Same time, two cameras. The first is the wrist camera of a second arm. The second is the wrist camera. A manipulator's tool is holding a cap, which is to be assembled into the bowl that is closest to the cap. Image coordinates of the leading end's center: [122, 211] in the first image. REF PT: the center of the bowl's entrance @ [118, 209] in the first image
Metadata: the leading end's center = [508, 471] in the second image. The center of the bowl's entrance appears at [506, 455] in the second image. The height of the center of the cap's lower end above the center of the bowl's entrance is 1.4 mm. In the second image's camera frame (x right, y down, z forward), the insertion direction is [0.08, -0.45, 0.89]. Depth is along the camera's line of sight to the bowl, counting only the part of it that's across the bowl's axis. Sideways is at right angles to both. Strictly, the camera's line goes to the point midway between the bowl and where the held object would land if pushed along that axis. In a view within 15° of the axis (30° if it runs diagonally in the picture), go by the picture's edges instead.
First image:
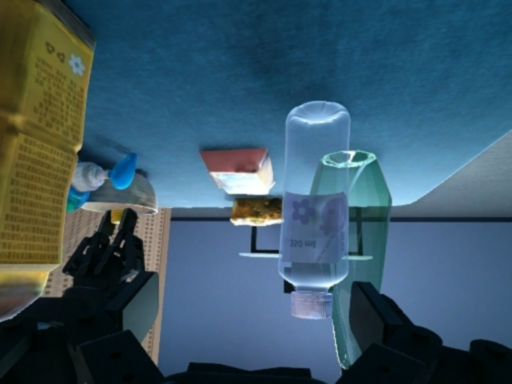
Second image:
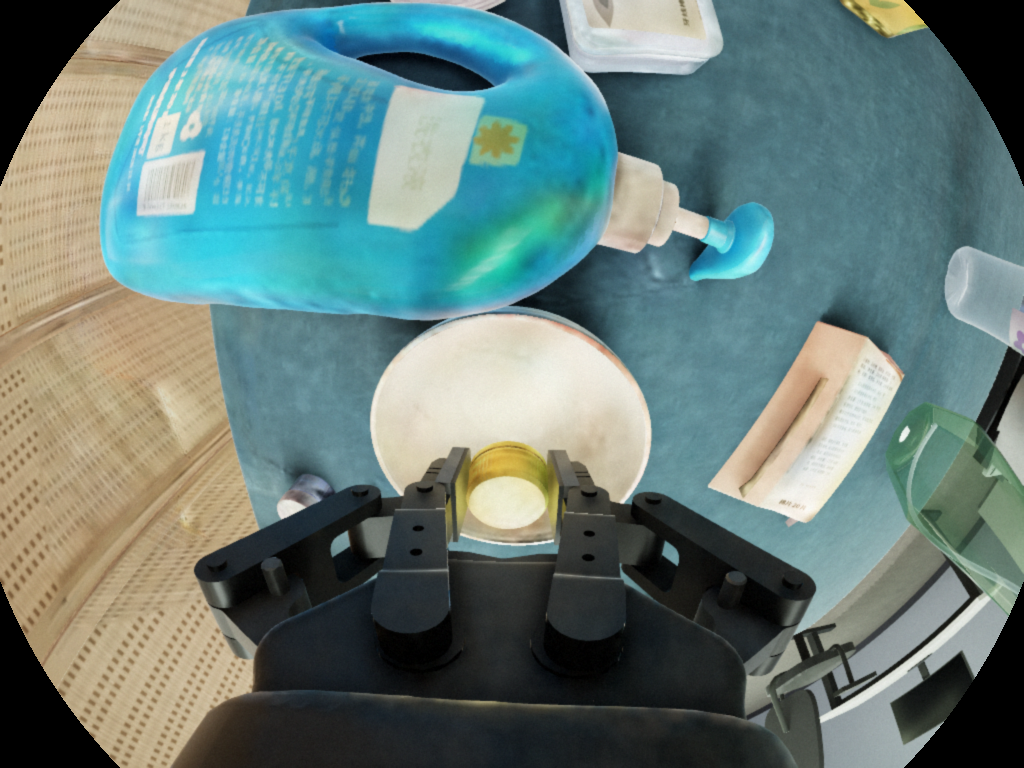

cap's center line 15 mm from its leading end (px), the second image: [507, 497]
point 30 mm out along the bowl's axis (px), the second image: [498, 508]
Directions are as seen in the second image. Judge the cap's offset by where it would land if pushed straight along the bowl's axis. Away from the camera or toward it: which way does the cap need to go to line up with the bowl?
toward
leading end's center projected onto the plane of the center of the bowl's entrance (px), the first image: [122, 210]
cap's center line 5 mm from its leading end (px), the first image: [122, 214]
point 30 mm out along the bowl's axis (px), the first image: [116, 228]
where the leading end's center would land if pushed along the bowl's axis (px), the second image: [508, 469]
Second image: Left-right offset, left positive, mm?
-2 mm
